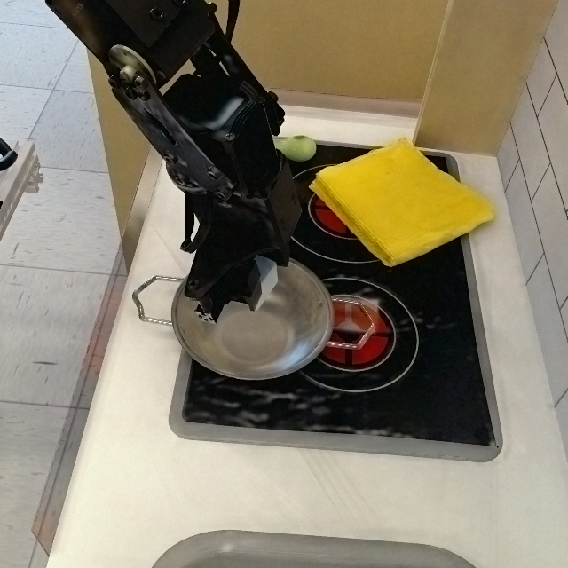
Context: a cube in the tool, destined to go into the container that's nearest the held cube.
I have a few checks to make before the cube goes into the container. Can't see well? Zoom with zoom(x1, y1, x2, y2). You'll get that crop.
zoom(160, 120, 420, 380)
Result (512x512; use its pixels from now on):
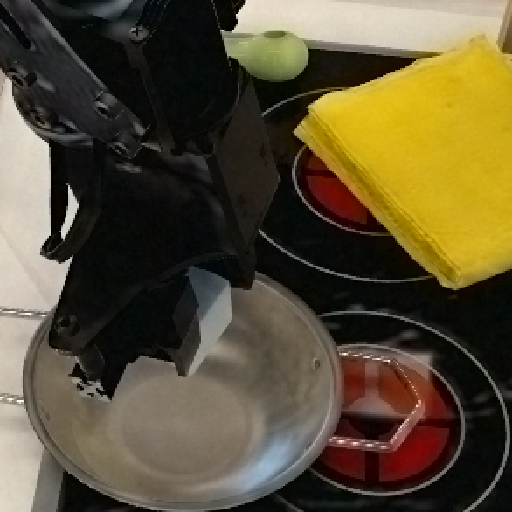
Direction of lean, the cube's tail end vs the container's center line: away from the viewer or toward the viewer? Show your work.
If it were straight, the cube would be seen about 40° from end-on
It's seen about 29° from end-on
Its tail end leans 40 - 29 = 11° toward the viewer, so its bottom points away from the viewer
Answer: toward
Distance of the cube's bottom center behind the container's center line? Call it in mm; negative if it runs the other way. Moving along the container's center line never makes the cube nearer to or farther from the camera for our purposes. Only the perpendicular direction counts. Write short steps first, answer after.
Bottom at [179, 329], container at [184, 372]
Gap along the axis ≈ 4.8 mm
Pushed straight in, it lands at [178, 338]
Its miss has a component of 33.9 px away from the viewer
Scale that way ≈ 2.52 px/mm
Offset = 33.9 / 2.52 = 13.5 mm
Answer: 13.5
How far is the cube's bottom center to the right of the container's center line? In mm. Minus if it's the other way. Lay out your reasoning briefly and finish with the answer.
Bottom at [179, 329], container at [184, 372]
Gap along the axis ≈ 4.8 mm
Pushed straight in, it lands at [178, 338]
Its miss has a component of 7.5 px to the left
Scale that way ≈ 3.21 px/mm
Offset = 7.5 / 3.21 = 2.3 mm
Answer: -2.3
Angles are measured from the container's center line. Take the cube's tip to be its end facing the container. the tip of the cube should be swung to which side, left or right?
left
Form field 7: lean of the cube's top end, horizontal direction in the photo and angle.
Left, 4°
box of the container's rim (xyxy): [35, 263, 332, 500]
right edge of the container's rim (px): [332, 379]
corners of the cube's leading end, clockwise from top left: [166, 282], [234, 318], [191, 377], [123, 340]
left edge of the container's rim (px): [34, 366]
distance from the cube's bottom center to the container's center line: 13.7 mm
